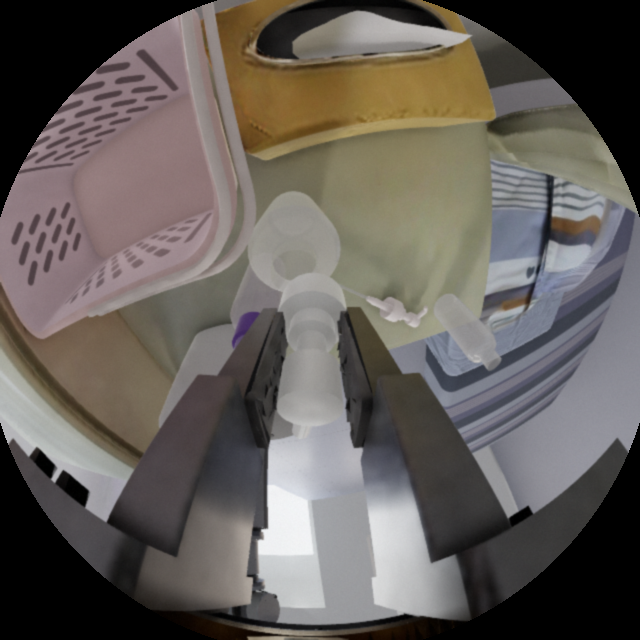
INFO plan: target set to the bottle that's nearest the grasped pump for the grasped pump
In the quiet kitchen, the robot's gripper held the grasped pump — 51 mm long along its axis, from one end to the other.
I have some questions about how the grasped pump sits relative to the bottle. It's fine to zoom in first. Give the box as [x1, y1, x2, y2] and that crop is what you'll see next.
[150, 200, 450, 500]
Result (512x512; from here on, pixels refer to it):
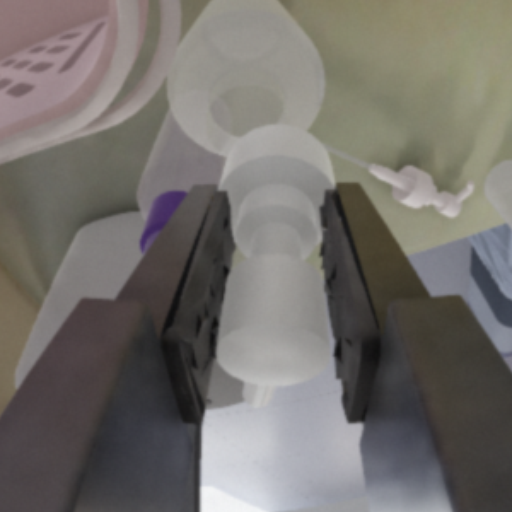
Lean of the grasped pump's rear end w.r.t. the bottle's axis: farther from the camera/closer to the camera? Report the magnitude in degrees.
0°
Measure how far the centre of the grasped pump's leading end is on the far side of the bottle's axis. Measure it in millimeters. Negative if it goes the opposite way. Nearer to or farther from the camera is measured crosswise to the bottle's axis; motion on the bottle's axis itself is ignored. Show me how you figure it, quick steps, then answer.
Leading end at (278, 172), bottle at (246, 103)
Gap along the axis ≈ 16.2 mm
Pushed straight on, it lands at (273, 141)
Its miss has a component of 41.1 px farther from the camera
Scale that way ≈ 3.47 px/mm
Offset = 41.1 / 3.47 = 11.8 mm
Final answer: 11.8
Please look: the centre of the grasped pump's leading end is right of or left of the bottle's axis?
Right
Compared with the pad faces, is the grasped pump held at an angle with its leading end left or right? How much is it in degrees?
Right, 1°
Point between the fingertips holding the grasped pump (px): (276, 224)
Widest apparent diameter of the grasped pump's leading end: 106 px
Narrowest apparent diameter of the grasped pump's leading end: 91 px
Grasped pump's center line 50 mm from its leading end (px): (269, 362)
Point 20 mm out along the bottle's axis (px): (248, 137)
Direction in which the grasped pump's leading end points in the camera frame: [0.00, -0.59, 0.81]
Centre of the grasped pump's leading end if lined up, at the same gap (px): (248, 129)
